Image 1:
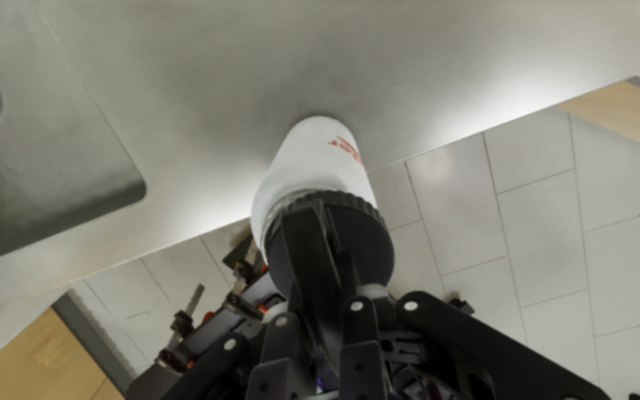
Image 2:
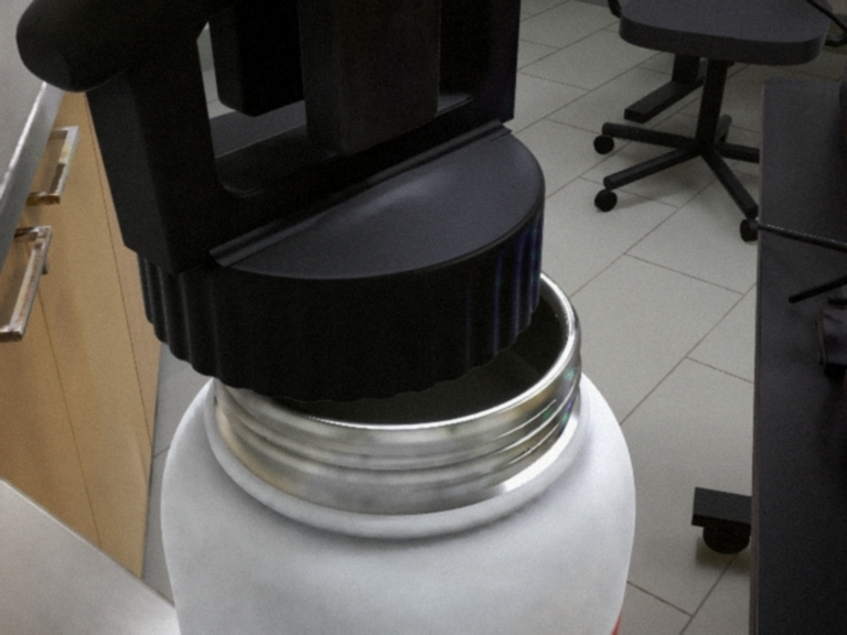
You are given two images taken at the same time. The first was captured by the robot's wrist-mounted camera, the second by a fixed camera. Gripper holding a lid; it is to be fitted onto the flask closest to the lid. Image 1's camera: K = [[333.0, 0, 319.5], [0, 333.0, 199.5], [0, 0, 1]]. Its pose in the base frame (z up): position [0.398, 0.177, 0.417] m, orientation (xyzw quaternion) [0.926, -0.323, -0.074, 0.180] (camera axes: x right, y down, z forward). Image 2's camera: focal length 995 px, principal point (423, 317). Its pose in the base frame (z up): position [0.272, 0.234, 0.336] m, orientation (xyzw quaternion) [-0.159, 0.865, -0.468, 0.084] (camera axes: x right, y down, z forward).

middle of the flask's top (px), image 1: (311, 248)
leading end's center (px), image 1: (330, 243)
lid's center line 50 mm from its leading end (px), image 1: (328, 298)
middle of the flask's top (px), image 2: (397, 315)
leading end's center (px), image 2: (343, 283)
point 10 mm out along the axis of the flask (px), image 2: (396, 265)
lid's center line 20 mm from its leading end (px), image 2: (340, 182)
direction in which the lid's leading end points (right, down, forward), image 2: [-0.02, 0.82, 0.57]
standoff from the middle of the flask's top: 2 mm
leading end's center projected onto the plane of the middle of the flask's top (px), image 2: (344, 293)
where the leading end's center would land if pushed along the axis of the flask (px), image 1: (330, 241)

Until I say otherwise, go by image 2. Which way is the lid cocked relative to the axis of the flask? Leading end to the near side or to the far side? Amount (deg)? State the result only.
far side, 1 degree

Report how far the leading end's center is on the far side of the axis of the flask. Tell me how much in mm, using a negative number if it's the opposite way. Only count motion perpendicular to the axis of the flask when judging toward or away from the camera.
+8

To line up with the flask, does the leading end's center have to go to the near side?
yes

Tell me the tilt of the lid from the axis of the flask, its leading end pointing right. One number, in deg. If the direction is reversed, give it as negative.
-1
